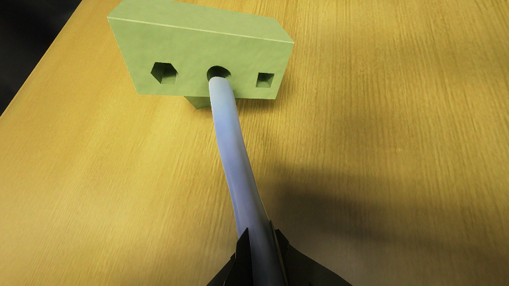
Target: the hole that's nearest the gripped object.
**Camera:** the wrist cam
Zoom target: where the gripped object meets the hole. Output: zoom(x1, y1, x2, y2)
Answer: zoom(150, 50, 280, 180)
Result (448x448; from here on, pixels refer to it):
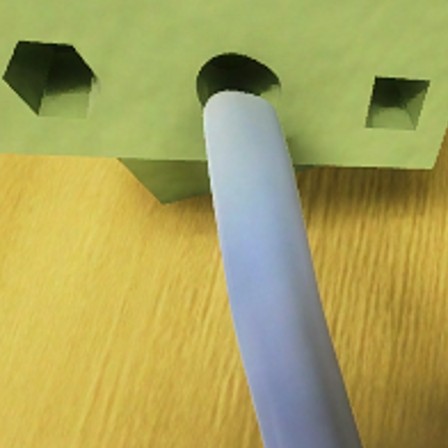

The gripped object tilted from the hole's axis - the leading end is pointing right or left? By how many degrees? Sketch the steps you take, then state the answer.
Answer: Leading end at (236, 114)
50 mm back along its center line: (289, 336)
If it were straight, that would be at (260, 318)
The difference has a component of 26.4 px right
At about 7.09 px/mm, that's 26.4 / 7.09 = 3.7 mm
Its tail end leans asin(3.7 / 50) = 4° that way, so its leading end points left
So: left, 4 degrees

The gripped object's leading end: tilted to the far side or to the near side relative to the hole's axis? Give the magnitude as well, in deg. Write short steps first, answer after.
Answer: If it were straight, the gripped object would be seen about 32° from end-on
It's seen about 39° from end-on
Its tail end leans 39 - 32 = 7° to the far side, so its leading end points to the near side
So: near side, 7 degrees

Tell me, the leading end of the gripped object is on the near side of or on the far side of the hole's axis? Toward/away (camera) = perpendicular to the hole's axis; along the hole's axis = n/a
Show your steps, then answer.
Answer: Leading end at (236, 114), hole at (238, 94)
Gap along the axis ≈ 10.9 mm
Pushed straight in, it lands at (232, 83)
Its miss has a component of 10.7 px to the near side
Scale that way ≈ 4.62 px/mm
Offset = 10.7 / 4.62 = 2.3 mm
So: near side

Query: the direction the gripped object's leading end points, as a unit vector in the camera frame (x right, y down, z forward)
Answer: [-0.26, -0.83, 0.50]

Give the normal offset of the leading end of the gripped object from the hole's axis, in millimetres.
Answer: 2.5 mm
